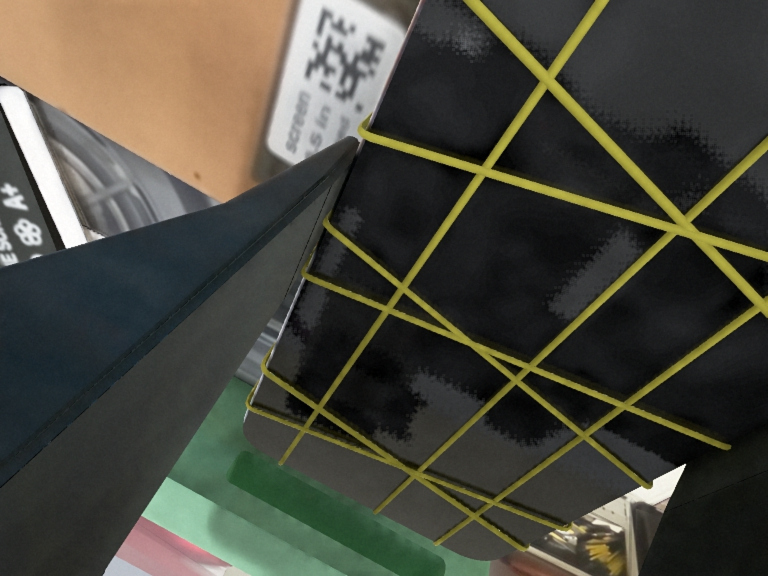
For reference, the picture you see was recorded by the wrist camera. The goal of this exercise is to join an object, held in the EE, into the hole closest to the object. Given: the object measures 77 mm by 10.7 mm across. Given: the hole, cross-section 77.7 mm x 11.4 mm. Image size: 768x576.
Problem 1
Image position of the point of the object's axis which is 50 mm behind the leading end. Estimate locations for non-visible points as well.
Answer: (455, 399)

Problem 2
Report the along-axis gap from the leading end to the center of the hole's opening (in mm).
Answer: 32.2 mm

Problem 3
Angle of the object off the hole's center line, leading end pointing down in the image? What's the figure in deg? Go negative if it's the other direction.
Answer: +1

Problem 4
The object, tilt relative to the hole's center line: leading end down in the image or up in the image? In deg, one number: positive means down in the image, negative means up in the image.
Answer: +1

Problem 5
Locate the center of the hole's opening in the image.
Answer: (338, 520)

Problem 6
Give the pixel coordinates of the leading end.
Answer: (364, 492)

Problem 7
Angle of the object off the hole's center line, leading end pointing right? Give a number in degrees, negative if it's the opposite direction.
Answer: -1

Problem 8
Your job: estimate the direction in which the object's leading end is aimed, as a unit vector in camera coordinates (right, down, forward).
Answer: [-0.39, 0.65, 0.65]

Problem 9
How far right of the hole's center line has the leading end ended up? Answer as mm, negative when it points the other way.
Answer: -2.8

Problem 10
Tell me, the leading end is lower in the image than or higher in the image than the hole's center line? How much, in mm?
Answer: lower, 2.8 mm

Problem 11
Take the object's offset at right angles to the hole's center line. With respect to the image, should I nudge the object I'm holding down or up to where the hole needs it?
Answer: up

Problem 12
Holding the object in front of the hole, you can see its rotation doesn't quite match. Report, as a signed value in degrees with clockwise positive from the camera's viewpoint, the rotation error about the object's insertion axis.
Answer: -2 degrees

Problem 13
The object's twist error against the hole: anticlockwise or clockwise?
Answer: The twist error is anticlockwise.

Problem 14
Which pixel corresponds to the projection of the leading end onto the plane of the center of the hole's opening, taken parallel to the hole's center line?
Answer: (329, 529)
